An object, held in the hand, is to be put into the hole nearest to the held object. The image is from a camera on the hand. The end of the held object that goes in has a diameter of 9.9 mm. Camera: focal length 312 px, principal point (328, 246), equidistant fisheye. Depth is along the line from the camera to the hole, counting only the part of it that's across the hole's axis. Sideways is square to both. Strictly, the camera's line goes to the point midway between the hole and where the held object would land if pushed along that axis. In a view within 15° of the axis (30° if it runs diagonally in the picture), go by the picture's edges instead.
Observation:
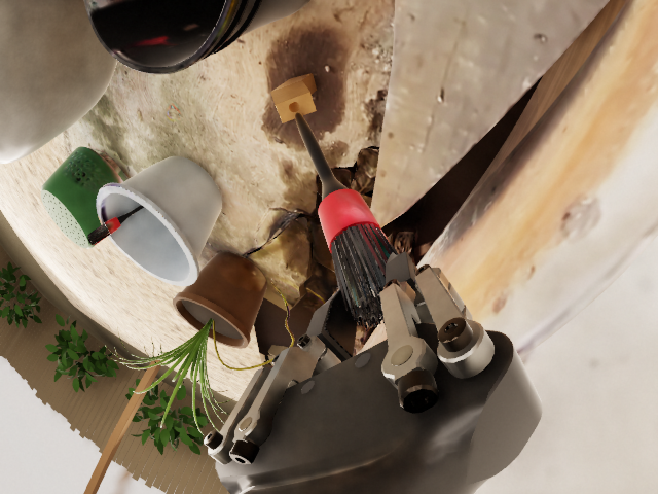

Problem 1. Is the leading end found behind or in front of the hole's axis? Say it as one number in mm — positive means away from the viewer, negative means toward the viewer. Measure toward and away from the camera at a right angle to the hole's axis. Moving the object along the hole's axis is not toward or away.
7.2
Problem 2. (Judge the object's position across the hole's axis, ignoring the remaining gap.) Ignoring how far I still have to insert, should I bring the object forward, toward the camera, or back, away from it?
I should bring it forward.
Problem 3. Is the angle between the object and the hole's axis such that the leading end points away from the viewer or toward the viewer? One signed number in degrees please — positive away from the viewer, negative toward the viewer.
-3.8
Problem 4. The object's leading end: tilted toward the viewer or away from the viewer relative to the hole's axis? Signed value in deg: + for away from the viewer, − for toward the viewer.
-3.8
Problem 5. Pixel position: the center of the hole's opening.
(294, 107)
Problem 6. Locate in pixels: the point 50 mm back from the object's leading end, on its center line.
(308, 137)
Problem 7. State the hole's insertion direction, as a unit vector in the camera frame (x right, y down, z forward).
[-0.25, -0.70, 0.67]
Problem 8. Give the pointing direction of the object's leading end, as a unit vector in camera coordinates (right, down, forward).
[-0.27, -0.74, 0.62]
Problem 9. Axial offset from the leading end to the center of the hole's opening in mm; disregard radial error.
Can't tell exactly at this size: about 0 to 16 mm. A closer look would settle it.
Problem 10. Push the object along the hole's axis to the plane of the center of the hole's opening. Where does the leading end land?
(296, 113)
